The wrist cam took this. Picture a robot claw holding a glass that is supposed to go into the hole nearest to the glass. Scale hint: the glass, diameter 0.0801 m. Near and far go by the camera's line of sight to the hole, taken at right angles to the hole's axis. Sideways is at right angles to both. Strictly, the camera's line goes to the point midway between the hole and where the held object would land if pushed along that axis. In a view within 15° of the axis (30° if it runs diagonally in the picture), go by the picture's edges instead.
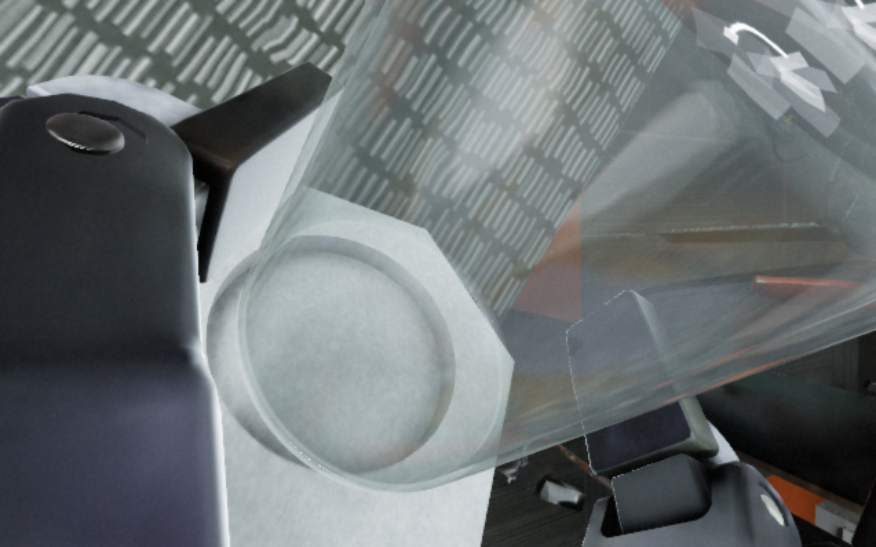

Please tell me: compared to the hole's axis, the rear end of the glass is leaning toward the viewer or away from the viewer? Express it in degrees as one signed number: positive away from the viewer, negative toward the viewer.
-1.2
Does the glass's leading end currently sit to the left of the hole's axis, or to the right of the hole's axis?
right
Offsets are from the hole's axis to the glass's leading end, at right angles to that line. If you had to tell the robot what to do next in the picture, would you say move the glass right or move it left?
I'd say move it left.
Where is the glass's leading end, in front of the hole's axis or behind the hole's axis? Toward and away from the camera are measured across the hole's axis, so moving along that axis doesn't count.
in front
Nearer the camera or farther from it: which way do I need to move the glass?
Farther from it.
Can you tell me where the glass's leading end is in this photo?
[393, 331]
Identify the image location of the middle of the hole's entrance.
[353, 332]
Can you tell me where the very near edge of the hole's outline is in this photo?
[250, 435]
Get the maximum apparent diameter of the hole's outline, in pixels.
260
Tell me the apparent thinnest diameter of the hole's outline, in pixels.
226
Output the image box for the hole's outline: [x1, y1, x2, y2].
[206, 235, 455, 473]
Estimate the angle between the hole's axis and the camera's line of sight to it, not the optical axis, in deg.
35.6
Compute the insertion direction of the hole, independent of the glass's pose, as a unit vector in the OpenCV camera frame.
[-0.54, 0.57, 0.63]
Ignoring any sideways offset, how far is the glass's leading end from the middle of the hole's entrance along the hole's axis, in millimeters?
22.2 mm
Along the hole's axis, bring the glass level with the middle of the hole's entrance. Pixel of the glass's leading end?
[361, 362]
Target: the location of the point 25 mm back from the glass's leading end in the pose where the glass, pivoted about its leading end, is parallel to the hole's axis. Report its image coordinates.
[441, 283]
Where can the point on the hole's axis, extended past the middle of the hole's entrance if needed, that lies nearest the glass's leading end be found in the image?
[382, 298]
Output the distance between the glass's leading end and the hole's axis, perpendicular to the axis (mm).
10.7
